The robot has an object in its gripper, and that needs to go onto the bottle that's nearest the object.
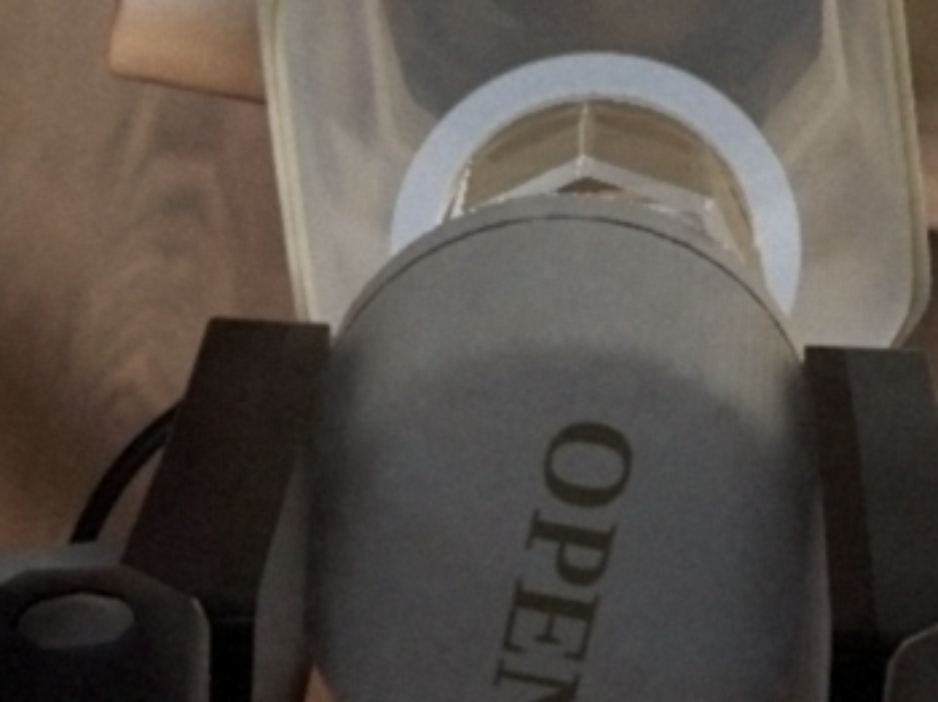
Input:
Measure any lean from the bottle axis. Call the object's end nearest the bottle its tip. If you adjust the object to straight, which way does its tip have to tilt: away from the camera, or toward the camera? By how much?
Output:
Away from the camera, 5.6 degrees
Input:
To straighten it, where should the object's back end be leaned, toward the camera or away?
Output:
It should be leaned toward the camera.
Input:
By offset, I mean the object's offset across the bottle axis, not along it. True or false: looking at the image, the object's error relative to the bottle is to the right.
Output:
False
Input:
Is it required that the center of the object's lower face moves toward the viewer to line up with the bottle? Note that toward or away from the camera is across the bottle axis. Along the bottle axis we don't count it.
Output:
no
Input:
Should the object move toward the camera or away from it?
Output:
away
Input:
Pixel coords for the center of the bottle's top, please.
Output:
(593, 330)
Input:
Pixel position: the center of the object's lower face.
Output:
(564, 423)
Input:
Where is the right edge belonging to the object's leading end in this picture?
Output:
(813, 431)
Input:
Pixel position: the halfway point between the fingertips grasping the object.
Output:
(563, 481)
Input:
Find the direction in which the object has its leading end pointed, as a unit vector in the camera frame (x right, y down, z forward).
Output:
[-0.01, -0.20, 0.98]
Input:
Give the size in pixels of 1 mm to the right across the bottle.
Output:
13.7
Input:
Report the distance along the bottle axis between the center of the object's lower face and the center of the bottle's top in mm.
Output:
29 mm
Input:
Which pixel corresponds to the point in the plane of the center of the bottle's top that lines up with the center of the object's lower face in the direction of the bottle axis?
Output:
(571, 286)
